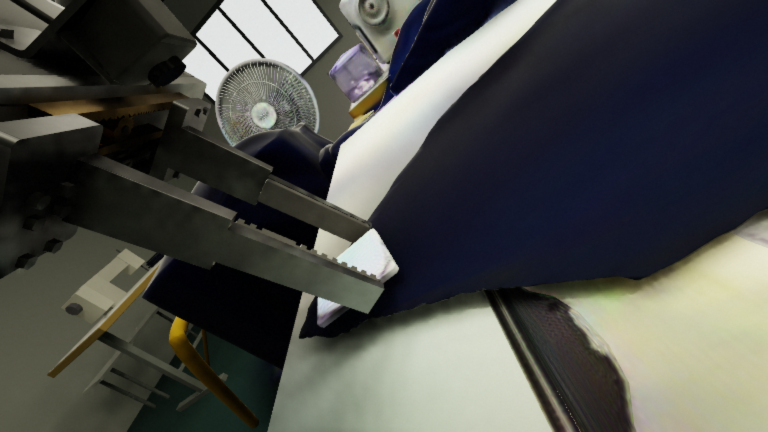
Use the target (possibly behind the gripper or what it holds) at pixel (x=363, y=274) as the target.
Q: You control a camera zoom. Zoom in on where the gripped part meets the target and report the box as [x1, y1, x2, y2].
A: [260, 170, 520, 430]
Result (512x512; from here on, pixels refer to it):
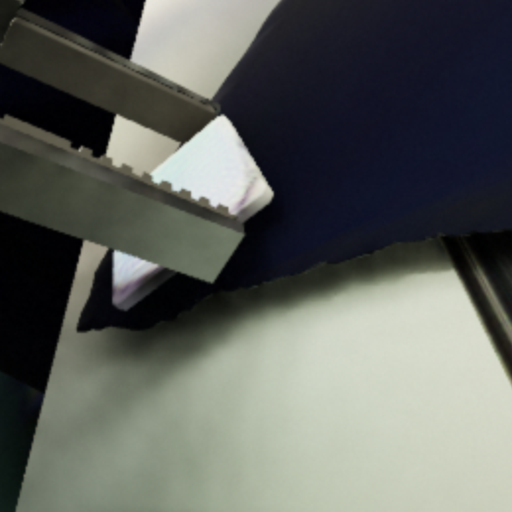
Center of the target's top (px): (203, 205)
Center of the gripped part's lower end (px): (187, 204)
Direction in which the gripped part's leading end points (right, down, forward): [0.64, 0.66, 0.39]
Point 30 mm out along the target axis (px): (110, 121)
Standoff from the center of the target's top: 3 mm
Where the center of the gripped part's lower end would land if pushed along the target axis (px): (196, 212)

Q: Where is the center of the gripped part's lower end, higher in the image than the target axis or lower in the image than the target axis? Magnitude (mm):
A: Lower, 2 mm

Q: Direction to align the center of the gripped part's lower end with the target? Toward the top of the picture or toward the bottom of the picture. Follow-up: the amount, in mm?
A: Up, 2 mm
